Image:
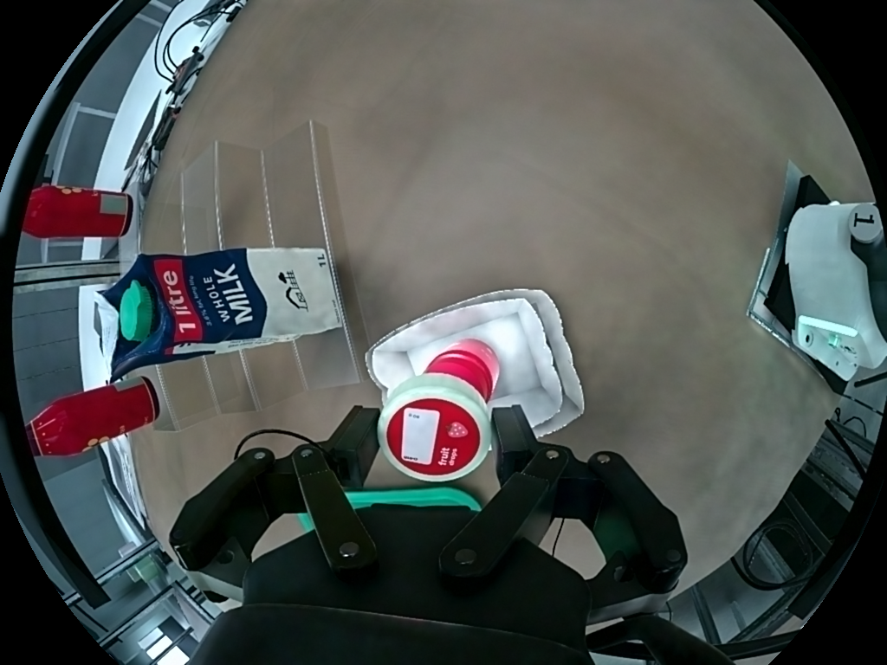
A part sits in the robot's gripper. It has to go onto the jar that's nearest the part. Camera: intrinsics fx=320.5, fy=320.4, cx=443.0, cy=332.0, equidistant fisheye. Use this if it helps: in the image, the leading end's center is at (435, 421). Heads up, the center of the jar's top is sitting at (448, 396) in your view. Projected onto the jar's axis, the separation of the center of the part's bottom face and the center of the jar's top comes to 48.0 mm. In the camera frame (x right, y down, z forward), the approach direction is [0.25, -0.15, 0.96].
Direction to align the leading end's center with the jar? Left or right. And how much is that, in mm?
5.0 mm left
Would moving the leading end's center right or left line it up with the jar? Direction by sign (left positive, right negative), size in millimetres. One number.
5.0
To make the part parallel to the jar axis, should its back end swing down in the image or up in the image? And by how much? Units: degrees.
6° up
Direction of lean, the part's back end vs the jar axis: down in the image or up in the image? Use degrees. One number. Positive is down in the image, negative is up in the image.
6
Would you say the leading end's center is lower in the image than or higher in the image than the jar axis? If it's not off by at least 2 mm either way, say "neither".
higher
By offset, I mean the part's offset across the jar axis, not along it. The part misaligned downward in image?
No
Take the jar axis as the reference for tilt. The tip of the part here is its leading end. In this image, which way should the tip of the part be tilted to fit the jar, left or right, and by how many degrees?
Right, 12 degrees
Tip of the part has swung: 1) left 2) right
1
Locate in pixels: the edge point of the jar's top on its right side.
(484, 399)
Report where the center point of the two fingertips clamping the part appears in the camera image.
(436, 417)
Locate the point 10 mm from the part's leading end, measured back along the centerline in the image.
(434, 431)
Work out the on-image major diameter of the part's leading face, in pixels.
106
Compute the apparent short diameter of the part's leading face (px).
90
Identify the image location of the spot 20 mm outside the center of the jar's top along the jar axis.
(440, 407)
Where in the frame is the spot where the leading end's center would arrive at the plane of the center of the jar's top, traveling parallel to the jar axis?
(456, 392)
